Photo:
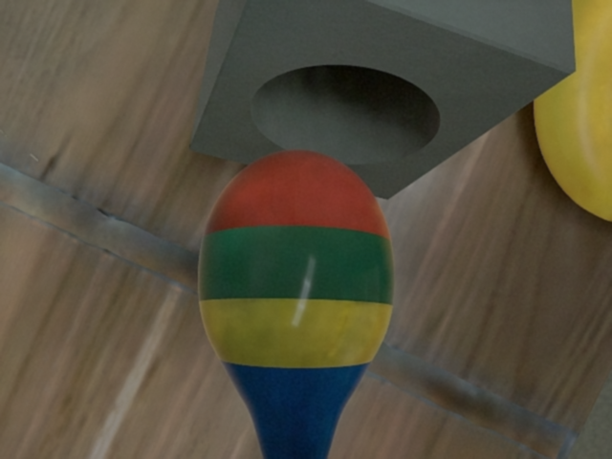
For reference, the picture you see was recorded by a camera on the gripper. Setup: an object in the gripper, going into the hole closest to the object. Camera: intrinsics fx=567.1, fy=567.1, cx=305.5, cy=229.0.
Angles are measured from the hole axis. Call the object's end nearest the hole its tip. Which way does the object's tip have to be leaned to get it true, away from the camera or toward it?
Away
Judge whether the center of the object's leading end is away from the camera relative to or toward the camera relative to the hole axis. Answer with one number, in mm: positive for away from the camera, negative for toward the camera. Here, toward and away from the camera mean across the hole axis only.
-3
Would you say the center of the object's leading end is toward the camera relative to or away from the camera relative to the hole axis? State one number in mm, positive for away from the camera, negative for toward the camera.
-3
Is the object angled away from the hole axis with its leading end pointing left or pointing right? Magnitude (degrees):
left, 6 degrees
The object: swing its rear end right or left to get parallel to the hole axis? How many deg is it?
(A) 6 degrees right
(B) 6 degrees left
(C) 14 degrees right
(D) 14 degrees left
B
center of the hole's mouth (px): [343, 122]
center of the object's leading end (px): [297, 152]
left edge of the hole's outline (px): [250, 112]
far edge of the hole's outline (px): [336, 163]
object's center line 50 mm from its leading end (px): [296, 320]
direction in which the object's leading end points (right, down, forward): [0.00, -0.99, 0.15]
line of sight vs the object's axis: 73 degrees
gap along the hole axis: 14 mm
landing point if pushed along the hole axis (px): [302, 112]
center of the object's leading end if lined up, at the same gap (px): [340, 161]
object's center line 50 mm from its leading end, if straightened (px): [277, 316]
